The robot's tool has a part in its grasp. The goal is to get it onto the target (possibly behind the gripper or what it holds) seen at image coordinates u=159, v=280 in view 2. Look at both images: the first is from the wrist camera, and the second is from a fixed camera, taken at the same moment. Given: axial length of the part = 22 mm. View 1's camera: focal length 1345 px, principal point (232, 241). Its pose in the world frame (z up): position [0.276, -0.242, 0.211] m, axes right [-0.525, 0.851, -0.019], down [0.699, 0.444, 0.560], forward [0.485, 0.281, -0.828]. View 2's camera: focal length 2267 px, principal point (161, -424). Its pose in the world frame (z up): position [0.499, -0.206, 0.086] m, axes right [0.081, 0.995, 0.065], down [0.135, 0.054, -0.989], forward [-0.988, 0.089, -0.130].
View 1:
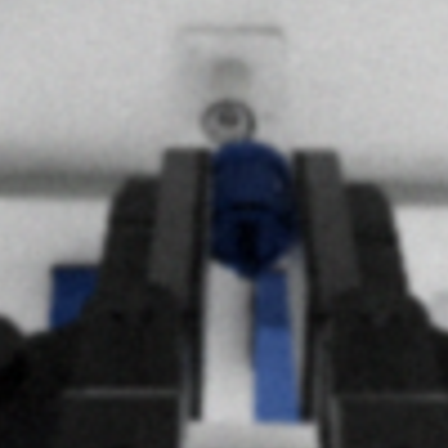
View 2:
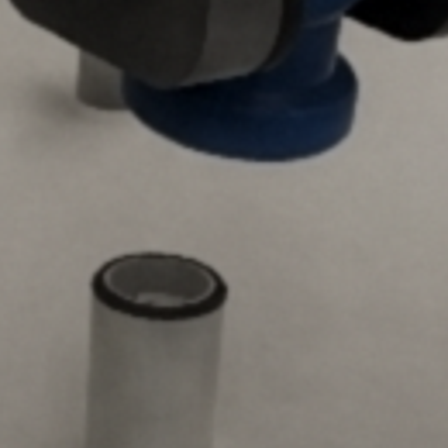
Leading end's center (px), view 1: (246, 176)
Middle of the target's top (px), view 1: (228, 125)
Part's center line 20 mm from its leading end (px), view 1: (246, 261)
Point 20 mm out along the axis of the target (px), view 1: (225, 192)
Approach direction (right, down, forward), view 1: [0.02, -0.56, 0.83]
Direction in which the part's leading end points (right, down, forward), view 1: [0.00, -0.64, 0.77]
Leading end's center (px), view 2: (235, 110)
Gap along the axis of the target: 11 mm
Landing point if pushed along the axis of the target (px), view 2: (222, 286)
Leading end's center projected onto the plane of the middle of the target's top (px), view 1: (247, 139)
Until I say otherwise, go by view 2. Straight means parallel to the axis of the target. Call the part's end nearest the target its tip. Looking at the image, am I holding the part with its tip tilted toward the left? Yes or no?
Yes
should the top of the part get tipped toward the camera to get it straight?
no
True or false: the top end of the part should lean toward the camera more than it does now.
False
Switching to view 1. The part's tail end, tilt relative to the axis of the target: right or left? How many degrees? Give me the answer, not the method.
Right, 1°
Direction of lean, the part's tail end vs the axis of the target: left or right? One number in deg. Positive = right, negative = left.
1
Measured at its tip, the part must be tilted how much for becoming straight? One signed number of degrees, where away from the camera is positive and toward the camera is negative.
+6°
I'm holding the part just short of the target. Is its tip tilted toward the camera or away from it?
Toward the camera.
